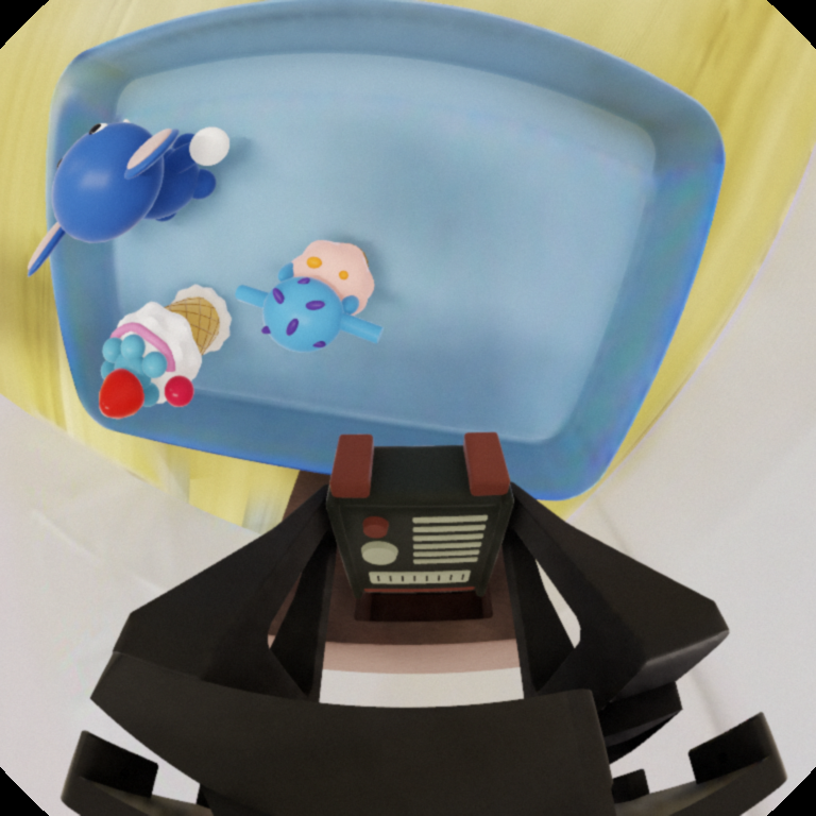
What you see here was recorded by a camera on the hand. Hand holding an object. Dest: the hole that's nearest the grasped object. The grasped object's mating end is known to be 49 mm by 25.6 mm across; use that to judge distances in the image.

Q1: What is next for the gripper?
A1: Tilt the object's back end 3.2° left and 4.1° to the far side, pivoting on its leading end. Shift the object 1.0 mm right and 5.8 mm to the near side. Then slide it straight in.
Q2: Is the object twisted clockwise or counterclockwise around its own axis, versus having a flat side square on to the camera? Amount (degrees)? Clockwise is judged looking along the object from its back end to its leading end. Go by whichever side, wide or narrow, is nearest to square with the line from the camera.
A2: counterclockwise, 1.5°
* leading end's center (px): [418, 572]
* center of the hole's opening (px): [423, 589]
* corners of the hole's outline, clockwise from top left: [361, 560], [485, 557], [493, 617], [353, 620]
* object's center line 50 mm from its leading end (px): [419, 490]
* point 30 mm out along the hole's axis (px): [418, 545]
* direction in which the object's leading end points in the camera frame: [0.02, 0.80, 0.59]
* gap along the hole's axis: 4.0 mm
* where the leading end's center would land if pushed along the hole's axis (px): [419, 577]
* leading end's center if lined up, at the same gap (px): [422, 584]
